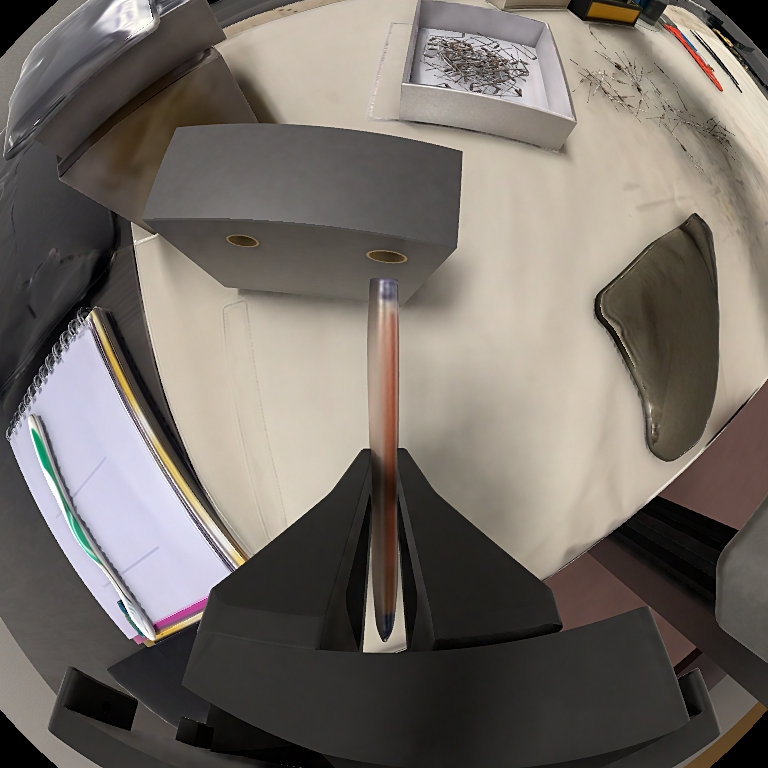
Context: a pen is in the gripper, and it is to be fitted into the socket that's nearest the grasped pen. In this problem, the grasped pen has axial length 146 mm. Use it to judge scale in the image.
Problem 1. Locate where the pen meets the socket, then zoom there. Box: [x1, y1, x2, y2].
[300, 220, 510, 430]
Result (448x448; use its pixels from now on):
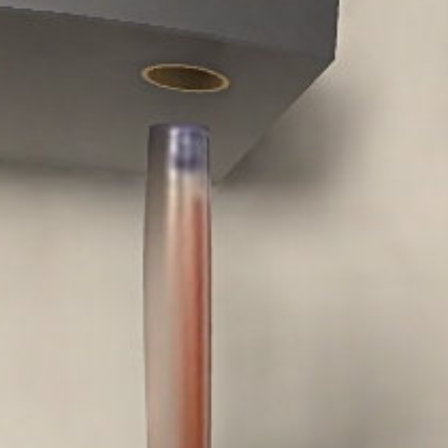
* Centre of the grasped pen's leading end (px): (178, 127)
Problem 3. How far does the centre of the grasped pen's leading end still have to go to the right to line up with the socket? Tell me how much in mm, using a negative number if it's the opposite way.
0
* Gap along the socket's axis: 8 mm
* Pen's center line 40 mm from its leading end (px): (179, 390)
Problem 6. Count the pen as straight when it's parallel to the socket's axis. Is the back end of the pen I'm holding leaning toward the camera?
No.
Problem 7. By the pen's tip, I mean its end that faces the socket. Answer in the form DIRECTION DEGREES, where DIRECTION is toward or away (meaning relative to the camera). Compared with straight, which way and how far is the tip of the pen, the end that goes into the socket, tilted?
toward 5
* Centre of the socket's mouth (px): (185, 78)
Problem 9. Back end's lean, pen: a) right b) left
a
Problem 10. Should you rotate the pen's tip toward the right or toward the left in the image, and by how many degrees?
Toward the right, 7°
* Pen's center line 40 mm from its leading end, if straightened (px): (145, 391)
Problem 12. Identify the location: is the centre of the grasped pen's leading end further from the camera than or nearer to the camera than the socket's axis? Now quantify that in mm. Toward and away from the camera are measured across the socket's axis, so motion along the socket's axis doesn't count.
Further, 2 mm
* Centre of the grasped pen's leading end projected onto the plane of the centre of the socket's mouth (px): (184, 82)
